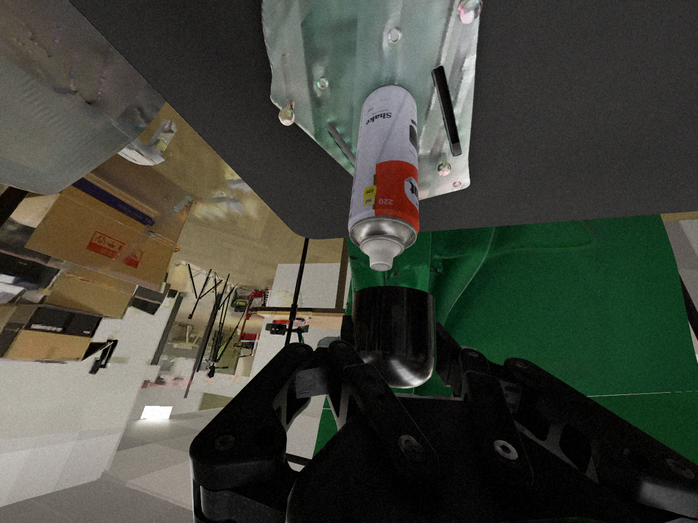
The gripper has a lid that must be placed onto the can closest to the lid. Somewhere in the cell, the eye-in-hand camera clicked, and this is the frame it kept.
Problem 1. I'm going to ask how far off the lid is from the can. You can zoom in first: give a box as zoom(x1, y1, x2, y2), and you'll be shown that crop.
zoom(320, 240, 500, 420)
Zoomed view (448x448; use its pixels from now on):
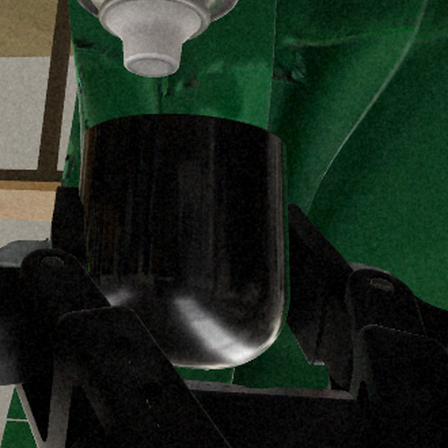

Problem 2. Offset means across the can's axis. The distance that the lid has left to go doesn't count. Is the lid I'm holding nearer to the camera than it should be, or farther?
It's farther than it should be.

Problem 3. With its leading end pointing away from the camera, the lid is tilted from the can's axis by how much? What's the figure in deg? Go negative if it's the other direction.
0
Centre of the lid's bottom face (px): (181, 145)
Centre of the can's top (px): (151, 67)
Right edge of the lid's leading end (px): (284, 152)
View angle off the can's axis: 67 deg
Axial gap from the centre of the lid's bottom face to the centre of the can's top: 21.5 mm
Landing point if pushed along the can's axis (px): (183, 72)
